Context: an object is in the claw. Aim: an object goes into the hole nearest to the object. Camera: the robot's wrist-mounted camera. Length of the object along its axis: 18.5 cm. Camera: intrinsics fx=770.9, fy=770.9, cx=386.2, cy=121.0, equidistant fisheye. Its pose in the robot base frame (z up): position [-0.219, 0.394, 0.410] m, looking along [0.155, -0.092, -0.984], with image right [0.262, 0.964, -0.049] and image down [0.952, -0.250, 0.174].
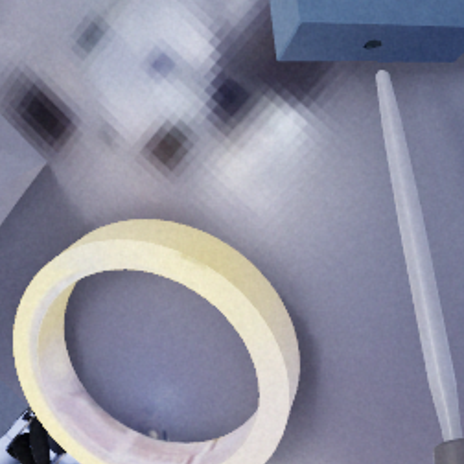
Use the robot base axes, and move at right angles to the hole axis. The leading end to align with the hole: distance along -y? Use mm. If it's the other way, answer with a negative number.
1
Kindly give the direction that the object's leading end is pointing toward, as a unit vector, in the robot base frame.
[-0.79, 0.01, -0.62]
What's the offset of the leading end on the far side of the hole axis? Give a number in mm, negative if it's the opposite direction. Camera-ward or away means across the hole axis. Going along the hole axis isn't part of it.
-1
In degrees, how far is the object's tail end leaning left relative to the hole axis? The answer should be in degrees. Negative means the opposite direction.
-1
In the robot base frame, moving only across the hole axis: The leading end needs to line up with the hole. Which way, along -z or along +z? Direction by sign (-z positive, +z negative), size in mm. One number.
0
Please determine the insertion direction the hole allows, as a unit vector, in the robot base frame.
[-0.88, 0.04, -0.47]
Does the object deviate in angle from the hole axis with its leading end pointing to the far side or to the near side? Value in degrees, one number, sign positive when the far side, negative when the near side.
10
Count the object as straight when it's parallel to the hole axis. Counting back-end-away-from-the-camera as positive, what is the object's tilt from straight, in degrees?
-10 degrees
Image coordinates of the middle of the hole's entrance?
[374, 44]
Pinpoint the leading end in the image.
[381, 73]
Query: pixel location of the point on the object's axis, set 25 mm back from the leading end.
[398, 159]
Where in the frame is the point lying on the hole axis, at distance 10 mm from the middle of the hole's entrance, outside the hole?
[380, 79]
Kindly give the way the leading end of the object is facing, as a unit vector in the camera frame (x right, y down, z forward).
[-0.17, -0.86, 0.48]
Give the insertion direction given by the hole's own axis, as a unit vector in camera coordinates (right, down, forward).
[-0.16, -0.93, 0.32]
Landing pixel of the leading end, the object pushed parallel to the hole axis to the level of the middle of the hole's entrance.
[376, 43]
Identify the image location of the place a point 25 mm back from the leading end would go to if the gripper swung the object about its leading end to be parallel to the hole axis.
[397, 165]
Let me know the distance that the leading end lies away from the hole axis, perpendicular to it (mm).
1
